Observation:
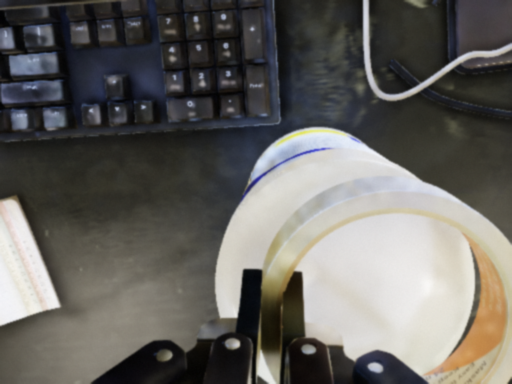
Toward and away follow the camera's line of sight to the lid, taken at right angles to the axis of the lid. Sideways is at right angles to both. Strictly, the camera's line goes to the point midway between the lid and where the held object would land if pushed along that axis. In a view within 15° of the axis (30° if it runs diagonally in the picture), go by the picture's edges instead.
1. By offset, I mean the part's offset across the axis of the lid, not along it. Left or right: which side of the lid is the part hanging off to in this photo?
right

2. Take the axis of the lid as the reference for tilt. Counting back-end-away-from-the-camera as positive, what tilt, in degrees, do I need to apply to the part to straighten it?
-3 degrees

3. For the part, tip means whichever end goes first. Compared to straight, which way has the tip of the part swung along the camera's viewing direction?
Toward the camera

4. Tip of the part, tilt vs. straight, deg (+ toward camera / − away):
3°
